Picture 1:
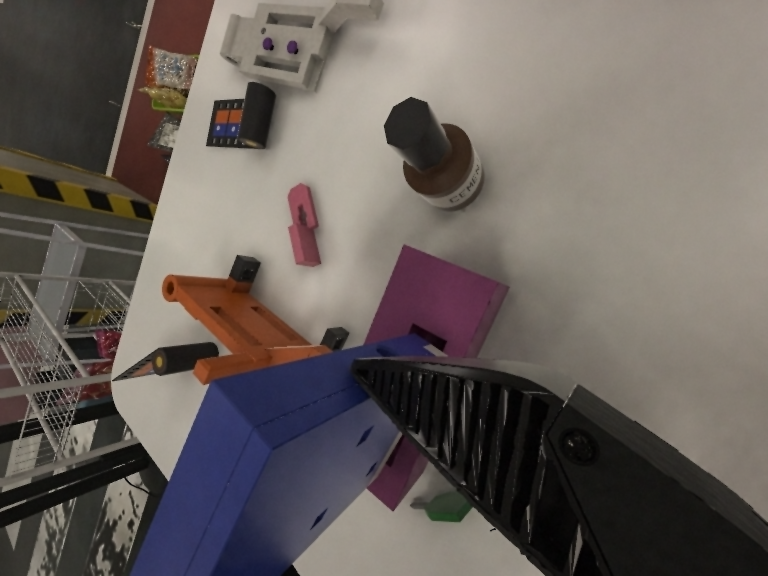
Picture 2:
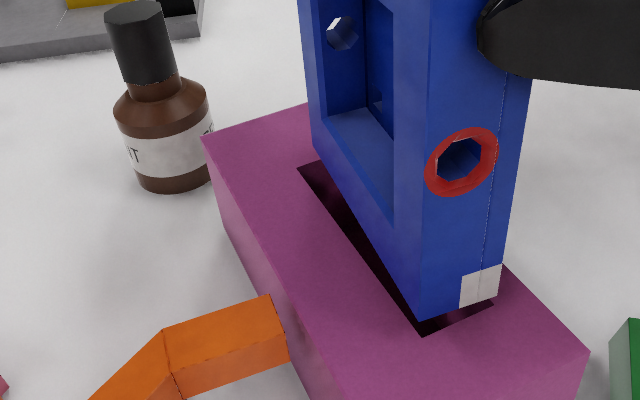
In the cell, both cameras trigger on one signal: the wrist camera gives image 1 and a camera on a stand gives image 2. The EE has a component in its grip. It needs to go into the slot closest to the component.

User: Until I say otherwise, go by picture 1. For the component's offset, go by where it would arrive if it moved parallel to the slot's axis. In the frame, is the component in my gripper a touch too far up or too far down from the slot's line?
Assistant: down
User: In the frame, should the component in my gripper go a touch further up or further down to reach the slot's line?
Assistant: up
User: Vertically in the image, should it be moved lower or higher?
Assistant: Higher
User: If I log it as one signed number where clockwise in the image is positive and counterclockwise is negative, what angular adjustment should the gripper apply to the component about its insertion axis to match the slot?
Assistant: -6°
